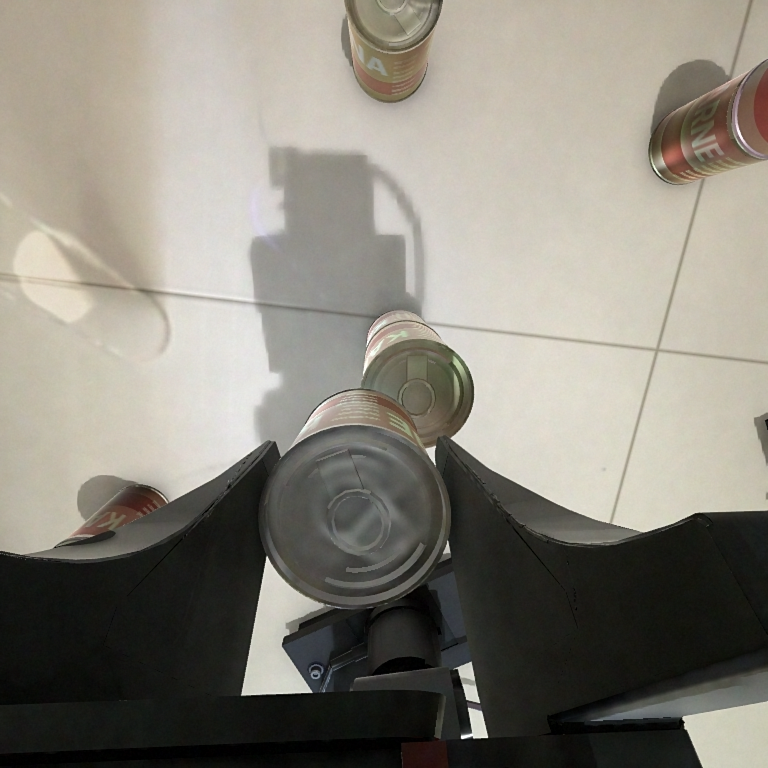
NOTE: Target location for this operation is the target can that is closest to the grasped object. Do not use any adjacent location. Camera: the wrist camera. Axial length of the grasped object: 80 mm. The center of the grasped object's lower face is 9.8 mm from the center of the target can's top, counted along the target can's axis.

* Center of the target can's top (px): (417, 396)
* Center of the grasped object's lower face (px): (360, 446)
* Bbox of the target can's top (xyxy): [359, 338, 474, 449]
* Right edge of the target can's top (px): (474, 390)
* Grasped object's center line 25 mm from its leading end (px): (358, 461)
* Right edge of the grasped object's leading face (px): (418, 440)
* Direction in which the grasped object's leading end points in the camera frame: [-0.03, -0.12, 0.99]
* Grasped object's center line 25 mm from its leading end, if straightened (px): (358, 469)
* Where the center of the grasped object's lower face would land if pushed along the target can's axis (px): (360, 438)
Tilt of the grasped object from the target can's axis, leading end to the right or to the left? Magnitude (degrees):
1° left
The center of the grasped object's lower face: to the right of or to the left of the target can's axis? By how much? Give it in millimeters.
28.2 mm left
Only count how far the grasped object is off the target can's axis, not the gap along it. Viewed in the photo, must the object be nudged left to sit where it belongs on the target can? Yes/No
No
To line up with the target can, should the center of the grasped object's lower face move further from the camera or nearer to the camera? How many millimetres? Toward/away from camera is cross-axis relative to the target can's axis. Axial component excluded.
18.3 mm nearer
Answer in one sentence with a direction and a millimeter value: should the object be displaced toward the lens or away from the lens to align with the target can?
It should be displaced 18.3 mm toward the lens.
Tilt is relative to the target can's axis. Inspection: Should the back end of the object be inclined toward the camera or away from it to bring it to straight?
The back end should be inclined 7° away from the camera.
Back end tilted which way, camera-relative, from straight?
Toward the camera.
